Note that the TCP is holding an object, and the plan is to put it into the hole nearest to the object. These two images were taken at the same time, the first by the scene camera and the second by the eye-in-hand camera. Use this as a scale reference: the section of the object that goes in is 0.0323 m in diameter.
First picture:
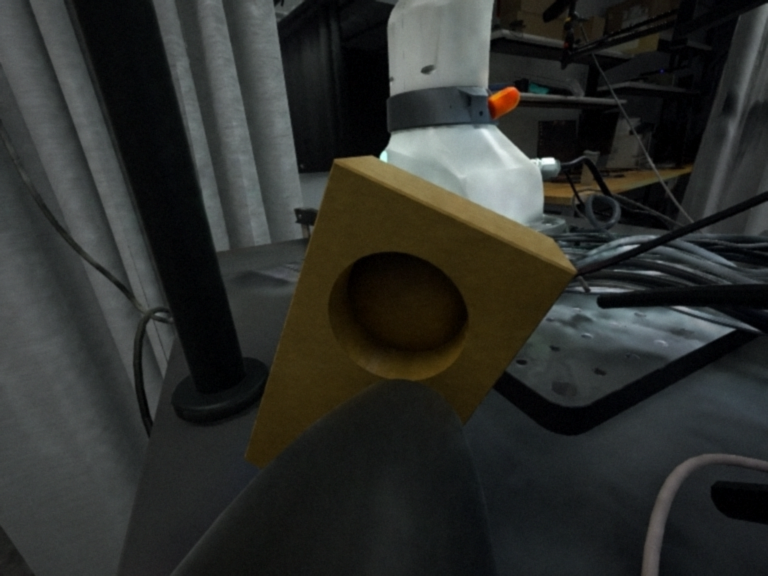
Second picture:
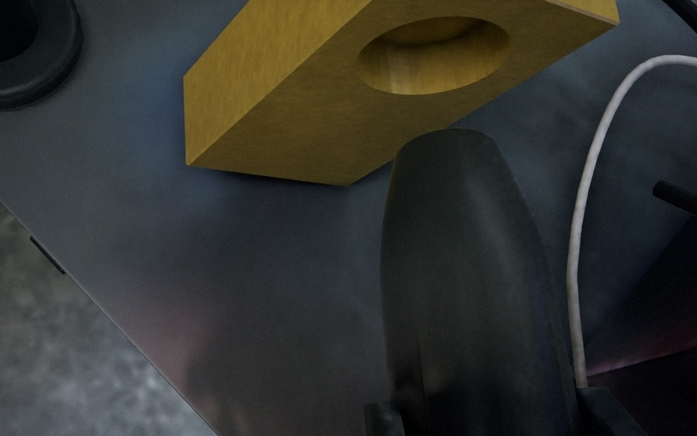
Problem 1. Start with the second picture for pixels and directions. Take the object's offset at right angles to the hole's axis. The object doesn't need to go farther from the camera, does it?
No, it doesn't.

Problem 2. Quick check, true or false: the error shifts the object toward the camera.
False

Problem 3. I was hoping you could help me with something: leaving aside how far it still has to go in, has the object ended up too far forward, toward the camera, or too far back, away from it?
back

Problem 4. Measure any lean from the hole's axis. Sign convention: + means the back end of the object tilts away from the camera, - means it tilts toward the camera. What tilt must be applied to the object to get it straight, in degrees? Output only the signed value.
+6.4

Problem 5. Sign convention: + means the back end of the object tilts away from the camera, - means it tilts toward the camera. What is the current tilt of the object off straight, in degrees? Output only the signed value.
-6.4
